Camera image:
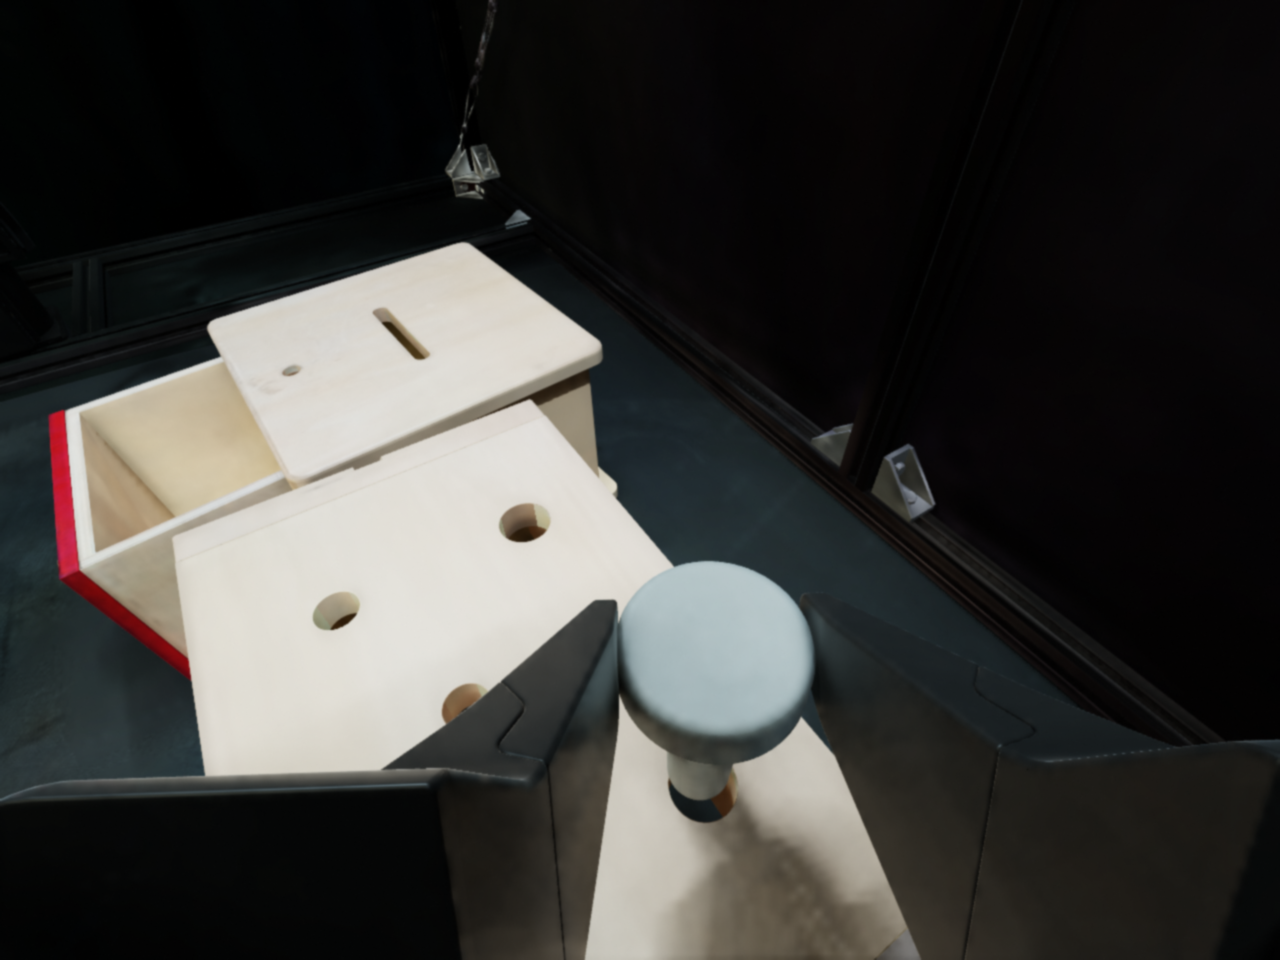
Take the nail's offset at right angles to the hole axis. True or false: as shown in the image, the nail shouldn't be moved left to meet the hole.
True
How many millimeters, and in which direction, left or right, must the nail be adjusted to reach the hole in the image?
1.6 mm, right
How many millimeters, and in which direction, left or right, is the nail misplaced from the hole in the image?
1.6 mm, left
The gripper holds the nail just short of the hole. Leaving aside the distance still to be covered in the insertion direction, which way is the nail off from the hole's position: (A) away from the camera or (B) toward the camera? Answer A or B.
A
